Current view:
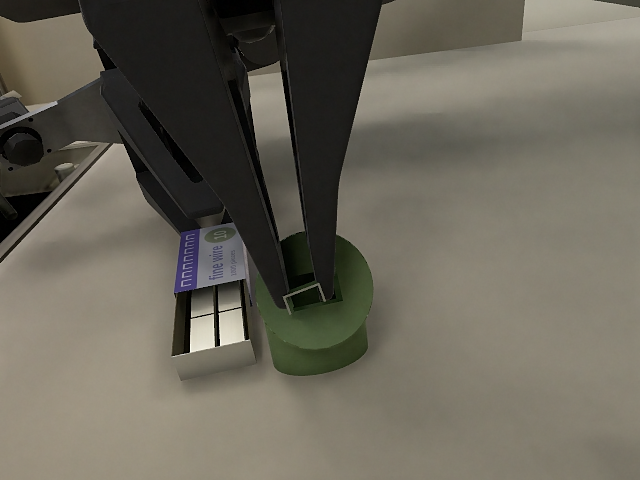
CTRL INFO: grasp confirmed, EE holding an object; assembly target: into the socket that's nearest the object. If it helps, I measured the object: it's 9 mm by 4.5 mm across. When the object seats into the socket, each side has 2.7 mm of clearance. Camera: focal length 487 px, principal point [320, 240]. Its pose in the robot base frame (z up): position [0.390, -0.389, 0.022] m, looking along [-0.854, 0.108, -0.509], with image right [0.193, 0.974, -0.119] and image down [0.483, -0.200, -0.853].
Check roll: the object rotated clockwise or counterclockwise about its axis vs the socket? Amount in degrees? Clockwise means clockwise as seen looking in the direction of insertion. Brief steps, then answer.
Across its leading end, its midline runs from [289, 298] to [319, 287]
Matched to the socket, that would run from [288, 296] to [319, 289]
So it's rolled about 9° counterclockwise
Final answer: counterclockwise, 9 degrees

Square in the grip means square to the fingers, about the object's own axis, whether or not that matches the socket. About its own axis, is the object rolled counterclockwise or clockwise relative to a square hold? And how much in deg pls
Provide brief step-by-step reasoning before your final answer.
Across its leading end, its midline runs from [289, 298] to [319, 287]
Square in the fingers, that would run from [288, 296] to [319, 289]
So it's rolled about 9° counterclockwise
Final answer: counterclockwise, 9 degrees

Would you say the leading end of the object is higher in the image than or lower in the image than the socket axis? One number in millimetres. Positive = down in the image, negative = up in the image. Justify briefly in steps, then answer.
Leading end at [304, 293], socket at [315, 289]
Gap along the axis ≈ 1.4 mm
Pushed straight in, it lands at [304, 292]
Its miss has a component of 3.6 px down in the image
Scale that way ≈ 3.52 px/mm
Offset = 3.6 / 3.52 = 1.0 mm
Final answer: 1.0

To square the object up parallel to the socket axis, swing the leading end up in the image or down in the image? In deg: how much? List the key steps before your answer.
Leading end at [304, 293]
20 mm back along its center line: [304, 297]
If it were straight, that would be at [309, 295]
The difference has a component of 1.8 px down in the image
At about 4.17 px/mm, that's 1.8 / 4.17 = 0.4 mm
Its tail end leans asin(0.4 / 20) = 1° that way, so its leading end points up in the image
Final answer: down, 1 degree

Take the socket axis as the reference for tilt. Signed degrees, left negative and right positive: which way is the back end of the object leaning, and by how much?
-4°

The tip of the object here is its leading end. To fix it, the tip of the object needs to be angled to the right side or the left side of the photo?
It needs to be angled to the left side.

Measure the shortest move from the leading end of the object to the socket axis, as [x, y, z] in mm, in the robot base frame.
[-0.2, 3.3, 0.3]

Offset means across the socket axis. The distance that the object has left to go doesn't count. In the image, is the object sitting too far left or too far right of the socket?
Left

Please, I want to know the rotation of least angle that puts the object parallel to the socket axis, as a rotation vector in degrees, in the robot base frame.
[-2, 0, 3]

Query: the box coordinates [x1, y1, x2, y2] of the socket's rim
[287, 267, 343, 311]

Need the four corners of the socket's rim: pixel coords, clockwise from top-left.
[287, 277], [335, 267], [343, 300], [294, 311]

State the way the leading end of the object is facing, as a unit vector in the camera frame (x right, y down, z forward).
[-0.03, 0.06, 1.00]

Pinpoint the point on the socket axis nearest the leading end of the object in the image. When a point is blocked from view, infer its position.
[315, 289]
